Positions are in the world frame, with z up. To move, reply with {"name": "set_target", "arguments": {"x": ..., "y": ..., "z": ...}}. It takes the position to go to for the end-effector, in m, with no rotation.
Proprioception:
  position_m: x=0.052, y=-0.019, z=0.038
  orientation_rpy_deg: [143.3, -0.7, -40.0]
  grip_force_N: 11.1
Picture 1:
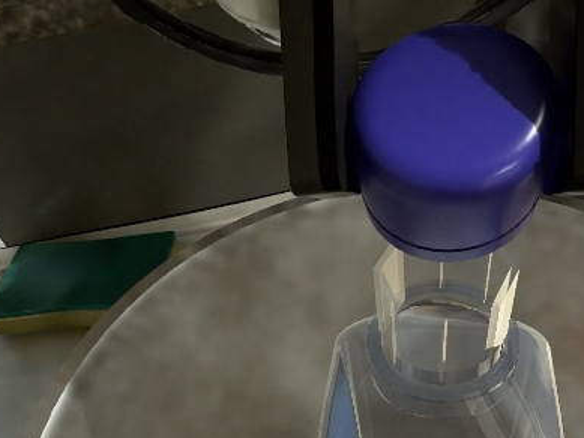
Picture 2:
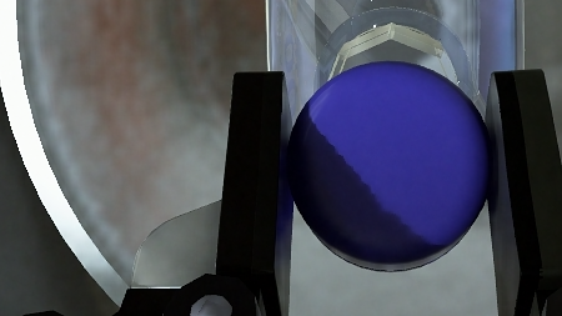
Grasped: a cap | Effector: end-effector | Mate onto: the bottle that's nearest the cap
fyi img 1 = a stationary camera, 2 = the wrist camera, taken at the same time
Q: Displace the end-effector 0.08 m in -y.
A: {"name": "set_target", "arguments": {"x": 0.052, "y": -0.099, "z": 0.038}}
